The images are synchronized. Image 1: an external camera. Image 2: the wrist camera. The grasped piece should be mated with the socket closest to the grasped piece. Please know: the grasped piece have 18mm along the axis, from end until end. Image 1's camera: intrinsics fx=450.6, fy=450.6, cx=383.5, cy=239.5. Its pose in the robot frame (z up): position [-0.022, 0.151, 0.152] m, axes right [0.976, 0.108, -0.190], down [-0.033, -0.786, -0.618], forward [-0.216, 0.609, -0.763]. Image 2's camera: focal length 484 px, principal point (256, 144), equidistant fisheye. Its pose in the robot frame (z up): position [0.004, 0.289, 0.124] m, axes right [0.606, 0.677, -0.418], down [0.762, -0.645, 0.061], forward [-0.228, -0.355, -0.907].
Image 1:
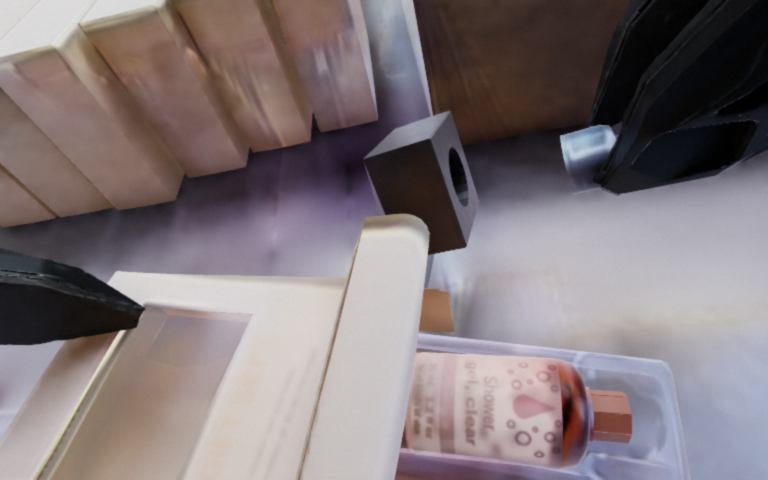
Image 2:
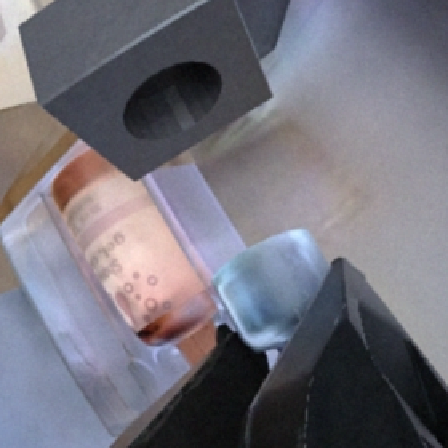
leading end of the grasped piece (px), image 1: (566, 165)
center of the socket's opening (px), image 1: (459, 177)
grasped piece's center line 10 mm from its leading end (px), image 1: (604, 155)
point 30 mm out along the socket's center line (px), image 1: (560, 149)
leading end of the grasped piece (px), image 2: (260, 259)
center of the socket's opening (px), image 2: (173, 103)
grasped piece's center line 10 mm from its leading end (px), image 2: (291, 314)
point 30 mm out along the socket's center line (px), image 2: (254, 249)
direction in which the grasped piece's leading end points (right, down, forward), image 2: [-0.46, -0.75, 0.48]
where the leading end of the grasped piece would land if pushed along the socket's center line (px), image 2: (181, 116)
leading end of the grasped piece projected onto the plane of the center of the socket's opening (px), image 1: (463, 191)

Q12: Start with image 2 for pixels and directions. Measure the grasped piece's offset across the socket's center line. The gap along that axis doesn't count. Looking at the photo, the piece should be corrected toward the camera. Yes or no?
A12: Yes
